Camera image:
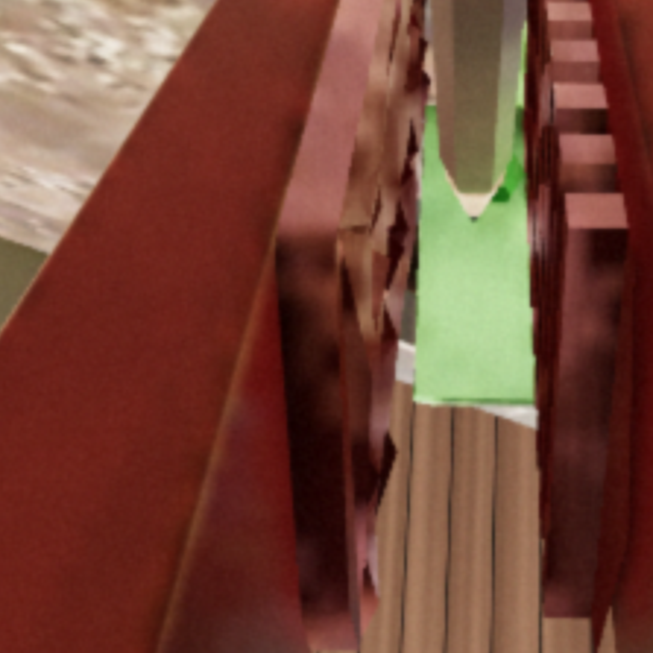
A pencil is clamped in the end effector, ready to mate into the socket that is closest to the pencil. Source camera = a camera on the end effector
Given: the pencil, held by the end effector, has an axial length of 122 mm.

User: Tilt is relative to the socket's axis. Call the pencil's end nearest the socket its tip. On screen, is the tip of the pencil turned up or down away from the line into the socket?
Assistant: down

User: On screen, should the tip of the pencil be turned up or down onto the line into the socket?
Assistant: up

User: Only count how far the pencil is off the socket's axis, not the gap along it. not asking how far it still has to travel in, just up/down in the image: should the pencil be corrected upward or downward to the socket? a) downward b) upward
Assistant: b

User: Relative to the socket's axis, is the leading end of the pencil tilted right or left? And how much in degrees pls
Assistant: 1.1° left
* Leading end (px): [473, 219]
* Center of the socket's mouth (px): [489, 171]
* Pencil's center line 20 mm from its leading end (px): [475, 154]
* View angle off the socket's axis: 11.7°
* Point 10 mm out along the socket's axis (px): [489, 153]
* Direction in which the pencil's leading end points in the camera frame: [-0.01, 0.42, 0.91]

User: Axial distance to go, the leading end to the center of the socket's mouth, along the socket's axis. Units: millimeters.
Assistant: Hard to tell when looking along the axis: roughly 0 to 4 mm. A side view would settle it.
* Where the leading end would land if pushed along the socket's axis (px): [474, 220]
